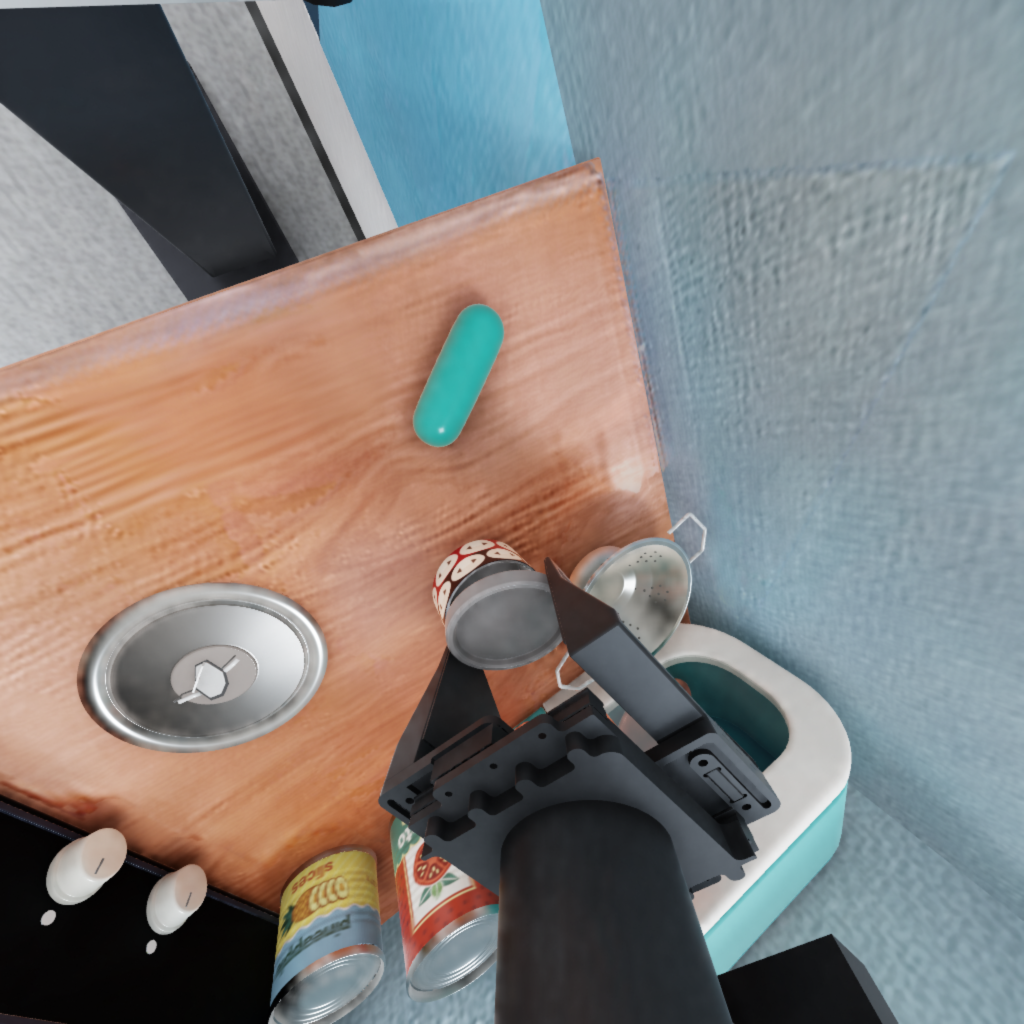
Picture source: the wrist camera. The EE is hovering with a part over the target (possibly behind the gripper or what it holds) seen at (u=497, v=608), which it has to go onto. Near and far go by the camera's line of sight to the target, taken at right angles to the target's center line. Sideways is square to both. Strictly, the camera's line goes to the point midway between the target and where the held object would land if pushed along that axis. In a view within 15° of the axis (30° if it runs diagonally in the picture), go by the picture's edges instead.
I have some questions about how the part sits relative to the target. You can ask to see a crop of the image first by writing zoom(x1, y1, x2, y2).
zoom(380, 520, 610, 750)
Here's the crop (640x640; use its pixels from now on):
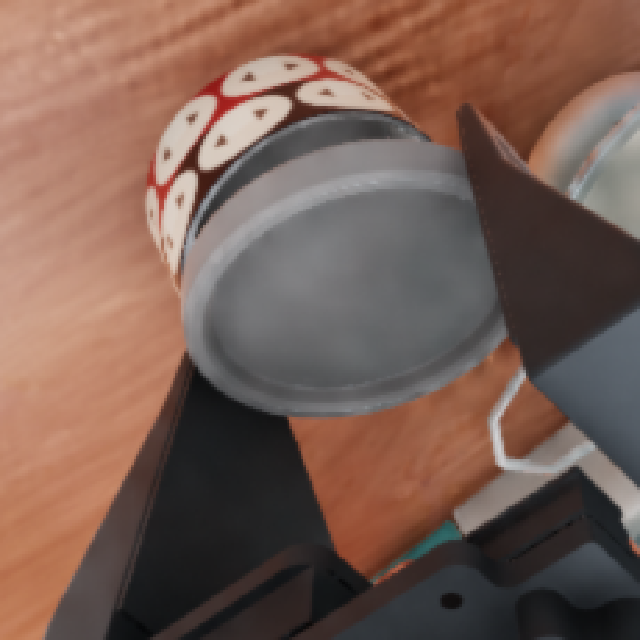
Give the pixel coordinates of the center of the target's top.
(326, 246)
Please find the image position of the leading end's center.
(357, 269)
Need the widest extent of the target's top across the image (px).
305
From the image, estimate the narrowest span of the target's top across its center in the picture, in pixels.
233
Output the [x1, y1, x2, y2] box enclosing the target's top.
[179, 108, 456, 373]
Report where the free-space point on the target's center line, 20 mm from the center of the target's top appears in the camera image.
(365, 301)
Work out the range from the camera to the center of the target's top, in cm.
22.3 cm
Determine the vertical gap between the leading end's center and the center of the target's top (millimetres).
19.3
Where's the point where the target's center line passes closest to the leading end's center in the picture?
(363, 299)
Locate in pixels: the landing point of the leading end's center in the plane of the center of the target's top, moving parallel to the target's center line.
(319, 217)
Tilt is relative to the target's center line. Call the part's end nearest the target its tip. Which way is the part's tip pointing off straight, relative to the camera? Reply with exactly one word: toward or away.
toward
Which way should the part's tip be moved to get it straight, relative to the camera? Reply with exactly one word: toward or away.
away
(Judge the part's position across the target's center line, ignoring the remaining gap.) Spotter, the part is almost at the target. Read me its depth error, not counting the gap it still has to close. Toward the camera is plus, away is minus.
+7.1 mm
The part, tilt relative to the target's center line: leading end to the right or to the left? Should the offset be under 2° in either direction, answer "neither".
right
